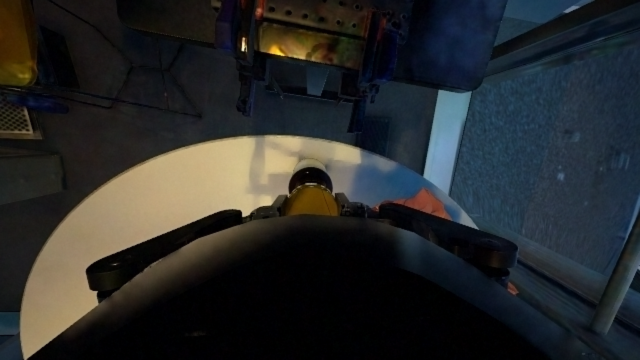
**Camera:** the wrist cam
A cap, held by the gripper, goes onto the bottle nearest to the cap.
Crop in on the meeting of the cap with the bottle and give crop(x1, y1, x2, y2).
crop(240, 160, 340, 260)
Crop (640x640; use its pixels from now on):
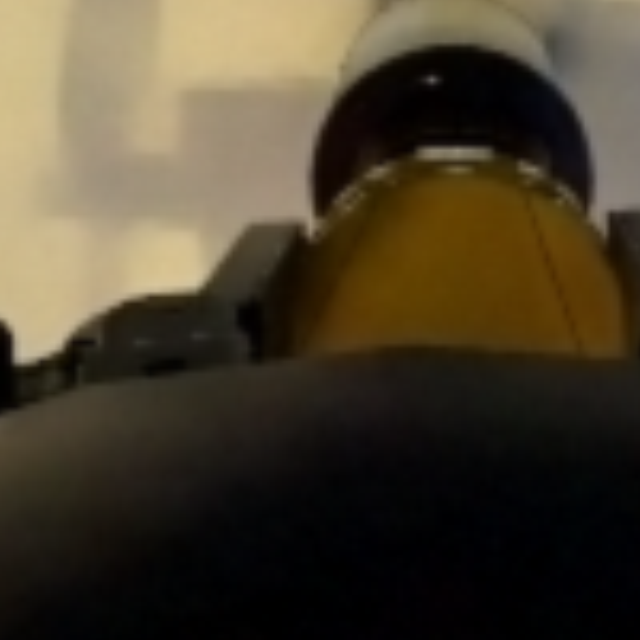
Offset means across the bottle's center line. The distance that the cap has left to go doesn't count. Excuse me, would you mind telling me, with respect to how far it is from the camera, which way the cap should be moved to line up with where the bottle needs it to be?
Farther from the camera
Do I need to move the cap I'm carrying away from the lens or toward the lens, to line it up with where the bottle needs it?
I need to move it away from the lens.
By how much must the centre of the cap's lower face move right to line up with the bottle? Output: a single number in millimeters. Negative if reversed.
0.6
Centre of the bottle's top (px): (456, 235)
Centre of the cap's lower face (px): (456, 302)
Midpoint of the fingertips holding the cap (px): (457, 289)
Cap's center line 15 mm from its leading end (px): (457, 340)
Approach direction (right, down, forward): [-0.06, -0.24, 0.97]
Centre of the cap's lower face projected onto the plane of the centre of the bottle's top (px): (451, 218)
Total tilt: 5.0 degrees
